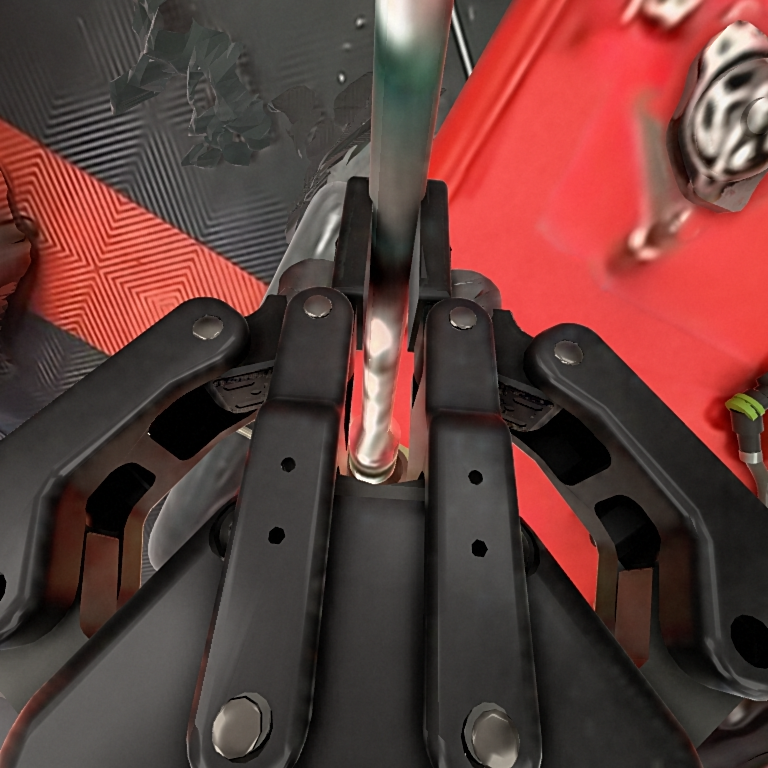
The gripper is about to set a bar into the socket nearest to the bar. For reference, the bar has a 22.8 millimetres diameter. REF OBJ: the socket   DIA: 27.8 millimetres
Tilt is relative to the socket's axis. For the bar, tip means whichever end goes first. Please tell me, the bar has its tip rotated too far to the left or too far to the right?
Too far to the left.
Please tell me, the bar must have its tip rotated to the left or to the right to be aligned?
To the right.
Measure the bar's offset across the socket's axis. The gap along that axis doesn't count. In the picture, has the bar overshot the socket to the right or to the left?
It has overshot to the left.
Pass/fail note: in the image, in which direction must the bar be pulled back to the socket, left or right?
Right
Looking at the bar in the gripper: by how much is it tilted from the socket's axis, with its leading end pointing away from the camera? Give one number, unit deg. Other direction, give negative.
8.4
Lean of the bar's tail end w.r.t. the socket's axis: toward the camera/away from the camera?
Toward
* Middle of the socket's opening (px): (375, 468)
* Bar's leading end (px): (372, 462)
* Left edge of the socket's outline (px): (348, 469)
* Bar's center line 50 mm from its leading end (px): (377, 405)
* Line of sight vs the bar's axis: 26.7°
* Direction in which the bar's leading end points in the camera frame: [-0.06, 0.61, 0.79]
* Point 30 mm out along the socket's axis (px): (374, 430)
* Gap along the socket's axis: 4.2 mm
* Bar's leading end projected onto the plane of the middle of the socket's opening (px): (372, 467)
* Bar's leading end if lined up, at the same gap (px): (375, 463)
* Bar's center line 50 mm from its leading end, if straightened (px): (369, 392)
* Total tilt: 9.2°
